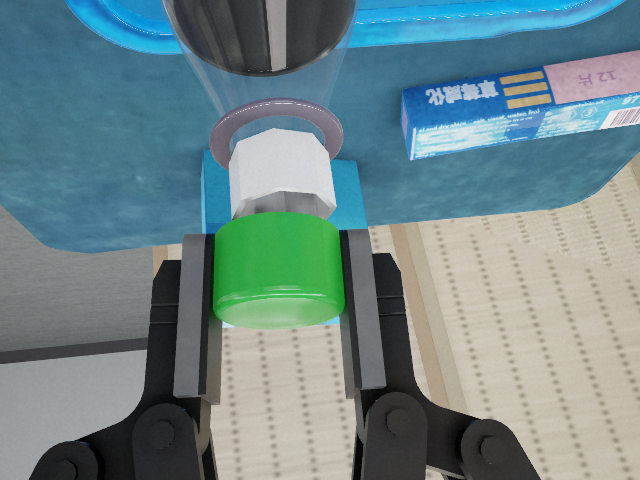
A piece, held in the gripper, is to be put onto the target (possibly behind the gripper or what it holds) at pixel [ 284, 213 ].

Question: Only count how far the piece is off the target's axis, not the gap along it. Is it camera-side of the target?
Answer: No.
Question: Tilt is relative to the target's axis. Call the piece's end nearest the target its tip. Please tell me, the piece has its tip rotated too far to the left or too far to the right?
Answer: Too far to the right.
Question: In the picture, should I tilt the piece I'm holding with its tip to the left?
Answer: Yes
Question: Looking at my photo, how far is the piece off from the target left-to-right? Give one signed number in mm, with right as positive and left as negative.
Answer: -2.2 mm
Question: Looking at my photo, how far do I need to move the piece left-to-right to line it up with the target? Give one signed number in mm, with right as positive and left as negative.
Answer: +2.2 mm
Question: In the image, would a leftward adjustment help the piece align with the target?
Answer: No
